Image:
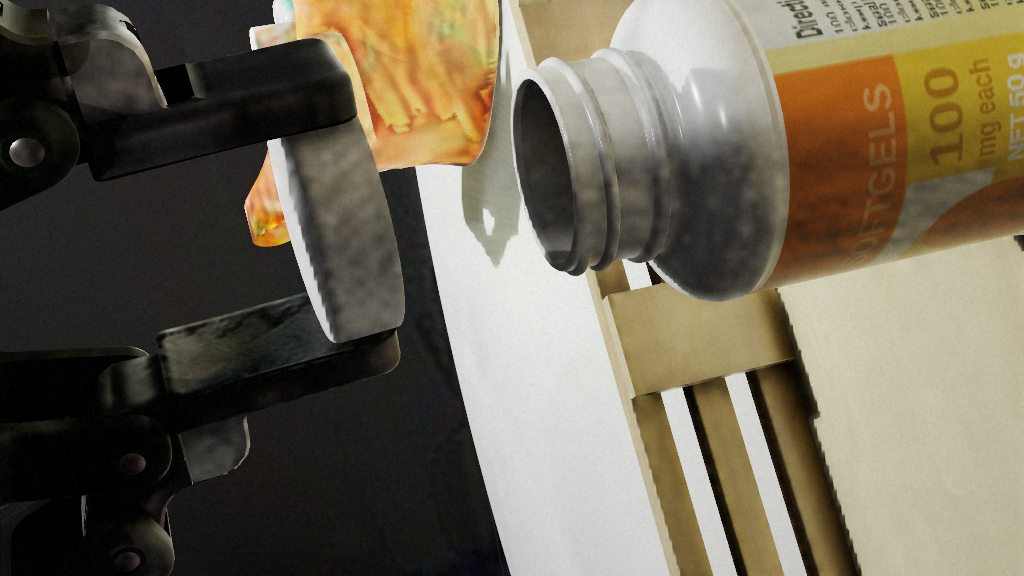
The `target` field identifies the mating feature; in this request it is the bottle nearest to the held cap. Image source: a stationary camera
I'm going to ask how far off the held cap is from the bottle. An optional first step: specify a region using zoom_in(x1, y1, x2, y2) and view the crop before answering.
zoom_in(170, 0, 600, 430)
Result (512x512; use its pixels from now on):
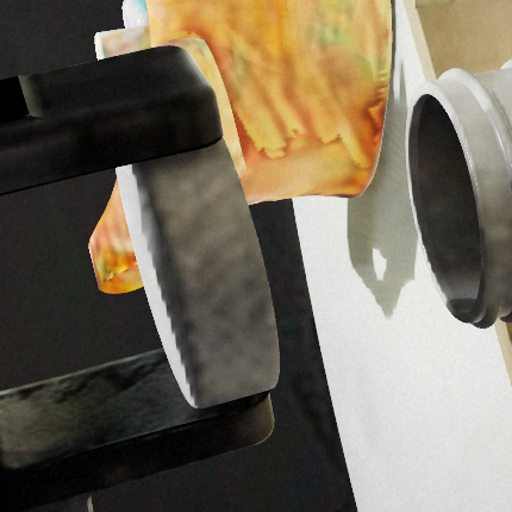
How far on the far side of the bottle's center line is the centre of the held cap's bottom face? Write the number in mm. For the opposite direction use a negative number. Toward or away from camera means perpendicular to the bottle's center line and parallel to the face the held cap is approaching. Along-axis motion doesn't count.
-4.2
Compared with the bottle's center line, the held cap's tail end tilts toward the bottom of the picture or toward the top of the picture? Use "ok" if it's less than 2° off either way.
Down
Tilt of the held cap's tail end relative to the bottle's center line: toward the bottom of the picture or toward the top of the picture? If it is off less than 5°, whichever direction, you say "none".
none
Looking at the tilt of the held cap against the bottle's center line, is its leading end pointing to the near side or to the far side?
Far side
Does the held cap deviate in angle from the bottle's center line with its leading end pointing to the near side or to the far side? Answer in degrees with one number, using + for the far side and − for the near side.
2
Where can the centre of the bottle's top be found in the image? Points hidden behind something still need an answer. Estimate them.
(441, 204)
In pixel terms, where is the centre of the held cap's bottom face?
(231, 244)
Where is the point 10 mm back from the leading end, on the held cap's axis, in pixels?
(160, 263)
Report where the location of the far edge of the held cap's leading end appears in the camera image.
(210, 248)
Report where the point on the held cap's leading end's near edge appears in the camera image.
(258, 238)
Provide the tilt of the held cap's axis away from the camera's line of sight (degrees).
81°
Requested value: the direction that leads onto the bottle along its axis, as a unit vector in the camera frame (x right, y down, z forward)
[0.95, -0.20, 0.23]
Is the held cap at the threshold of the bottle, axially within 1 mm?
No
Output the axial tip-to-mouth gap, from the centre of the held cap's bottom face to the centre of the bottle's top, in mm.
31.3 mm
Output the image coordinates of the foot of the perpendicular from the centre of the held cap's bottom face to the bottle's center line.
(228, 245)
